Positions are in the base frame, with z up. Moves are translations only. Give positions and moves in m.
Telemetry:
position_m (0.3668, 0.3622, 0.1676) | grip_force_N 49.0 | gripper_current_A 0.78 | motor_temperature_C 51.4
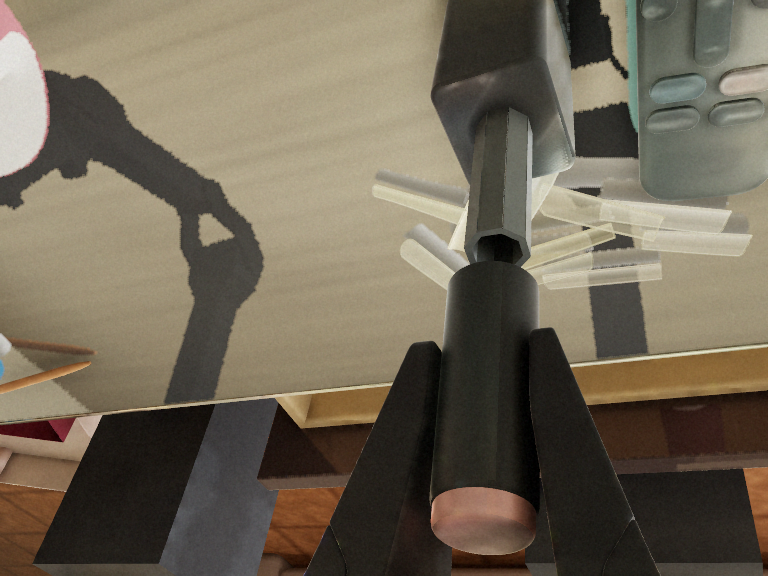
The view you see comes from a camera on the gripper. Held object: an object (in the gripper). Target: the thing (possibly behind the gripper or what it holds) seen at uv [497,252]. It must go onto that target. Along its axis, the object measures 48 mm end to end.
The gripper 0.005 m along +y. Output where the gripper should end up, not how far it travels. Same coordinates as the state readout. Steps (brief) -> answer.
Now at (0.3668, 0.3622, 0.1676)
Move by (0.0000, 0.0050, 0.0000)
x: 0.3668 + 0.0000 = 0.3668
y: 0.3622 + 0.0050 = 0.3672
z: 0.1676 + 0.0000 = 0.1676
Answer: (0.3668, 0.3672, 0.1676)

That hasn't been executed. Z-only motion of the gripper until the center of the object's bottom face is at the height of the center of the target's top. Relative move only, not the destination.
(0.0000, 0.0000, -0.0084)
